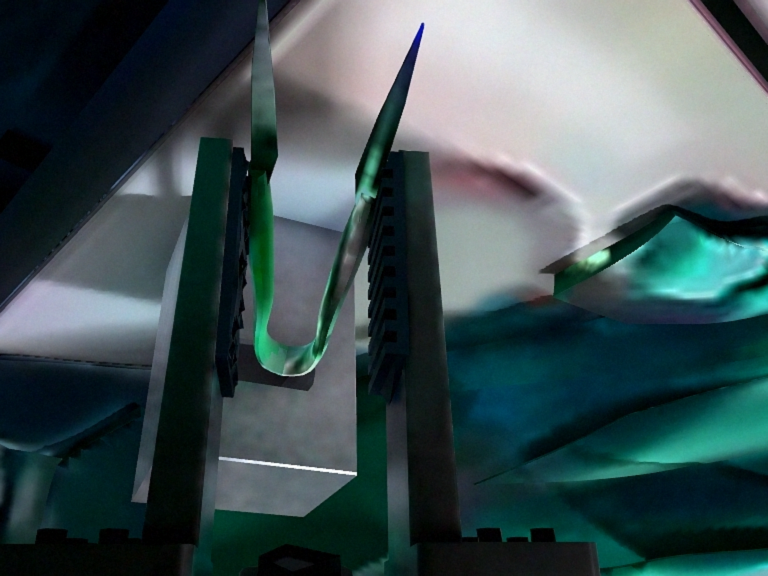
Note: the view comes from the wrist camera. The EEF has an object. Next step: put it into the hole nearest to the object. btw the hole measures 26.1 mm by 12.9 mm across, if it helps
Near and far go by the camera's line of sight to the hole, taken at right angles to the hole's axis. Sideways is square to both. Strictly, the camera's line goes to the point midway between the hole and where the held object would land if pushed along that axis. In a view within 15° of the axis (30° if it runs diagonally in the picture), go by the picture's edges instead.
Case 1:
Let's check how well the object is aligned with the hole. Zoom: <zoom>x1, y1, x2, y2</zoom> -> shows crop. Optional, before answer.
<zoom>160, 140, 470, 450</zoom>
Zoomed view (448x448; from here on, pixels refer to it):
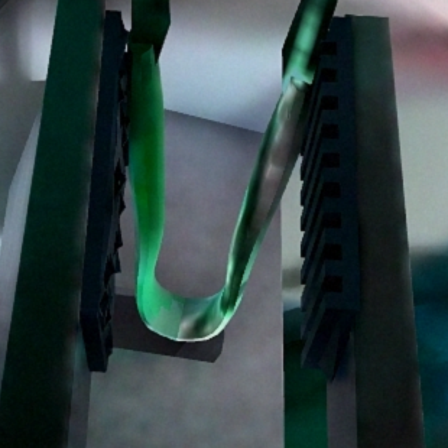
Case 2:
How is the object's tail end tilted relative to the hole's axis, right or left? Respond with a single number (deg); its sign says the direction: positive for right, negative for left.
-13.2
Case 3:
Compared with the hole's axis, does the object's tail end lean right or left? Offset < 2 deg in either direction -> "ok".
left
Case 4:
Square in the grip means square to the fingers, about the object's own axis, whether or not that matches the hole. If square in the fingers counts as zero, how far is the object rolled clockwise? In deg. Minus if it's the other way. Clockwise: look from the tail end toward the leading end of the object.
7.4
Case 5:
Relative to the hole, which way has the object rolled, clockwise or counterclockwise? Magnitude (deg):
7.7 deg clockwise
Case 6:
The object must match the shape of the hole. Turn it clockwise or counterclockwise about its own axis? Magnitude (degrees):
7.7 deg counterclockwise
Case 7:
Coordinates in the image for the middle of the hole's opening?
(160, 323)
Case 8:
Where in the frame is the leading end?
(182, 322)
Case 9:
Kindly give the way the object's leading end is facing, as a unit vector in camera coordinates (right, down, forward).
[-0.18, 0.56, 0.81]
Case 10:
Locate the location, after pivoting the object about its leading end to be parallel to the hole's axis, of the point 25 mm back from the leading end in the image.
(227, 262)
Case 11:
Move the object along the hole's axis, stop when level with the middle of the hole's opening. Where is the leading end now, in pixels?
(178, 327)
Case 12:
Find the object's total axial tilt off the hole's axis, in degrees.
14.3
